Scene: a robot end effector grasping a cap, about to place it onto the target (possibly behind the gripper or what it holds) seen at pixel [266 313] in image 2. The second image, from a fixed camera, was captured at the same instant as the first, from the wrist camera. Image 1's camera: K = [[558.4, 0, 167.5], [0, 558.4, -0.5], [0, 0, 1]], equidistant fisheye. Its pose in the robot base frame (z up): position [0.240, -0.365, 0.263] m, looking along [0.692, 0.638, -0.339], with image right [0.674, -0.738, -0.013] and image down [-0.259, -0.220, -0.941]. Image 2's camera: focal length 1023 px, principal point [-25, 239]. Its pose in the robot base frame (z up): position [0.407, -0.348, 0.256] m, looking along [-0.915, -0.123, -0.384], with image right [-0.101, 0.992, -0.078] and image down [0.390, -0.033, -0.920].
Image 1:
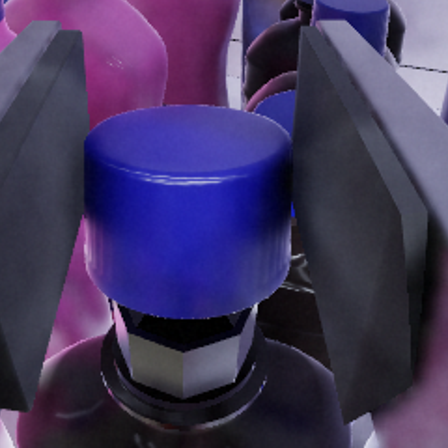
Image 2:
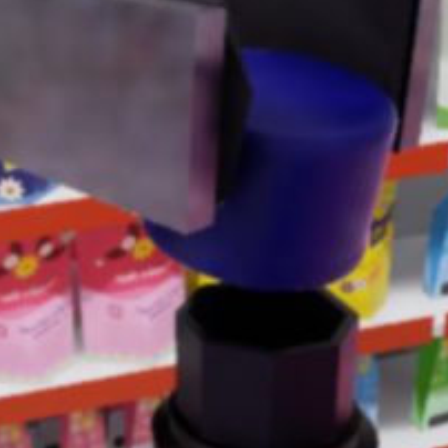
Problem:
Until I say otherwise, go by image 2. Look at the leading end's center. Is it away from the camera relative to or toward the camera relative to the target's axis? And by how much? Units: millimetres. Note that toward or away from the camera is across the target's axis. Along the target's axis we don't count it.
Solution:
away, 2 mm
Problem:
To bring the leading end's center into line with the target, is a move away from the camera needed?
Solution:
no
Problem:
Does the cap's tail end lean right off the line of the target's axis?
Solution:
yes
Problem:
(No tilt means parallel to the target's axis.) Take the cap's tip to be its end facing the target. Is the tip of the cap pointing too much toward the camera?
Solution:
No
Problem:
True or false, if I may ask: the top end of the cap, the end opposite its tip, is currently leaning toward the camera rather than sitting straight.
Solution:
True
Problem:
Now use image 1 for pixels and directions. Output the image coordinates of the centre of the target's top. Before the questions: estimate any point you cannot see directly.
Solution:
[185, 293]
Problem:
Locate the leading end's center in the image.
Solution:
[187, 257]
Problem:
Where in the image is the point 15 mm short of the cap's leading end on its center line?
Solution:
[188, 162]
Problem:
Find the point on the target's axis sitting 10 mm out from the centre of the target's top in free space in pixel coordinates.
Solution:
[186, 250]
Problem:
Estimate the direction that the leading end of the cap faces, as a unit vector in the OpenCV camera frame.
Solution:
[0.01, 0.99, 0.12]
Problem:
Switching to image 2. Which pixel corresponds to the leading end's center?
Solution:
[249, 226]
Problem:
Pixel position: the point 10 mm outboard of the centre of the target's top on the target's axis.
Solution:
[269, 243]
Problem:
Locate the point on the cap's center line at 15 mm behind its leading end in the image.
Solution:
[274, 121]
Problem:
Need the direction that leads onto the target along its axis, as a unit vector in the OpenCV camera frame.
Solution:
[0.08, 0.92, 0.38]
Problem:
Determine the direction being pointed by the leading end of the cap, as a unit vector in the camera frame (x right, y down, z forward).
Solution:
[-0.05, 0.83, 0.55]
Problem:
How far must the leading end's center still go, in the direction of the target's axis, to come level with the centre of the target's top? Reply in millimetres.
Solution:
12 mm
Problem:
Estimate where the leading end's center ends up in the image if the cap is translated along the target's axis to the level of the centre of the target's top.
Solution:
[247, 306]
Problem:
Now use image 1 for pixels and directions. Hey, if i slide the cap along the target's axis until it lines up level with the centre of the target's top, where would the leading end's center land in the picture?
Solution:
[187, 307]
